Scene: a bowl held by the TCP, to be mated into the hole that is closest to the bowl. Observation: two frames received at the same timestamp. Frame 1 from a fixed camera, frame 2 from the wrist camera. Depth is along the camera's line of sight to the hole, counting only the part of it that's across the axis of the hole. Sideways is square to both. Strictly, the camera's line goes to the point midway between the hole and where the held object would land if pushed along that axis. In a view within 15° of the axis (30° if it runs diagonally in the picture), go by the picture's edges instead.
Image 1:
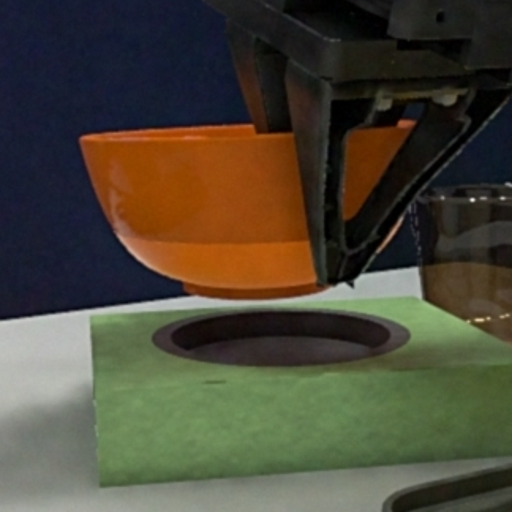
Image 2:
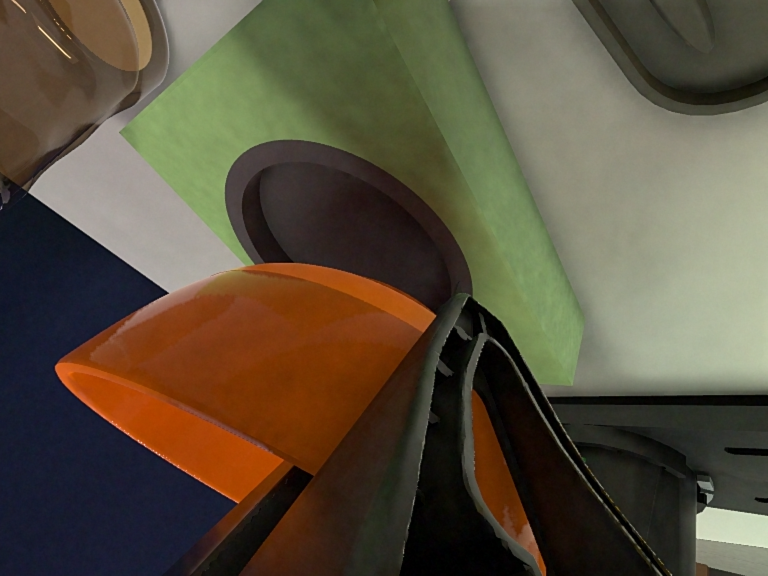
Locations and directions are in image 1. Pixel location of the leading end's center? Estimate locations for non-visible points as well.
(257, 285)

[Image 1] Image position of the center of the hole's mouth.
(279, 333)

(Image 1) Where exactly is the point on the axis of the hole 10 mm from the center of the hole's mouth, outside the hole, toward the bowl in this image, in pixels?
(278, 307)

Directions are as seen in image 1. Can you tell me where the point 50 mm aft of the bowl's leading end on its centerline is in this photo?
(253, 141)

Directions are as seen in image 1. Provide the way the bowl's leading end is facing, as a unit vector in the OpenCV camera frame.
[0.04, 0.99, 0.16]

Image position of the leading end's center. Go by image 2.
(378, 333)

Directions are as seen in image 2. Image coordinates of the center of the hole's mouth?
(341, 262)

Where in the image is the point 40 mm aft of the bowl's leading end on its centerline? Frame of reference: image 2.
(315, 454)

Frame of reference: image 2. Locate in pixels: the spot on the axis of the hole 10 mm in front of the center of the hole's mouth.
(328, 282)

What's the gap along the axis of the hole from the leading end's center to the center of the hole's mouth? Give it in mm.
23 mm

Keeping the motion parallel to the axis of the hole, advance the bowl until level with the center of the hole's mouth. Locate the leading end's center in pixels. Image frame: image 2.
(407, 280)

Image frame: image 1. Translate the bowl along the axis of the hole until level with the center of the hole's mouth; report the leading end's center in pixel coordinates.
(259, 349)

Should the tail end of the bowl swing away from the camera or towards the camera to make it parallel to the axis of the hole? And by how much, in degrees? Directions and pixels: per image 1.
Away, 0.8°

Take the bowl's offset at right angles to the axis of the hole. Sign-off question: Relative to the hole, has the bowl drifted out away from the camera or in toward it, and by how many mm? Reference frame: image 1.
In toward the camera, 25 mm

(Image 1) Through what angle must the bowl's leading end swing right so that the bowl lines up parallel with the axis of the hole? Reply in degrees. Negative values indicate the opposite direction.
-0.3

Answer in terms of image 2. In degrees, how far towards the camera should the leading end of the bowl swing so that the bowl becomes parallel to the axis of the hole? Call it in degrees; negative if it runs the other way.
0.4
